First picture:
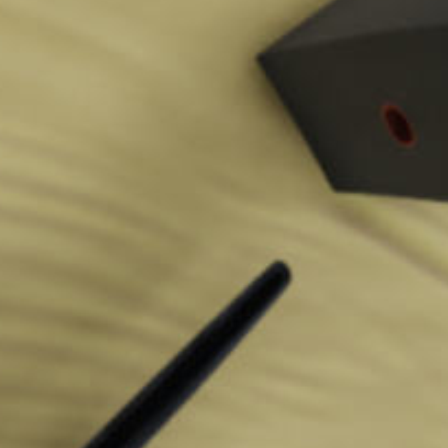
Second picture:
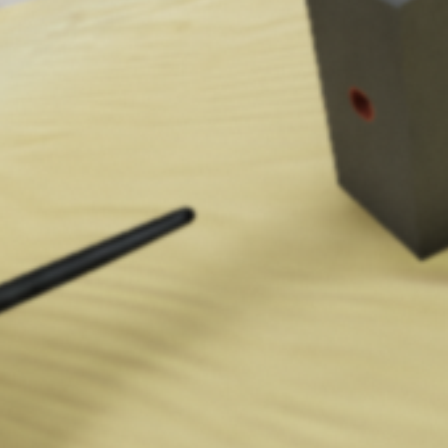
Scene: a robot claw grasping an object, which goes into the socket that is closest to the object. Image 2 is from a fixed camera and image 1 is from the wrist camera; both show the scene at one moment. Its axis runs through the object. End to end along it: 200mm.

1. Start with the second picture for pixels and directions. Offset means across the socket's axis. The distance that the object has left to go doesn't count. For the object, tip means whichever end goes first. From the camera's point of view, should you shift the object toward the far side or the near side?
The far side
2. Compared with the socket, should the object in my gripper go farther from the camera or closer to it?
It should go farther from the camera.
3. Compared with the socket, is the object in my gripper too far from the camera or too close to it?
It's too close to the camera.
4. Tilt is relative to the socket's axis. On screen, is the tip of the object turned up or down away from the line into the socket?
down
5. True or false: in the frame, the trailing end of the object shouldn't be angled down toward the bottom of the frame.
False
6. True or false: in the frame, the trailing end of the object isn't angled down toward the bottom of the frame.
True
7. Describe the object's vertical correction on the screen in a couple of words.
Move it up
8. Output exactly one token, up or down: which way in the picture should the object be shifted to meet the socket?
up
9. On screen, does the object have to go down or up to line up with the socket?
Up
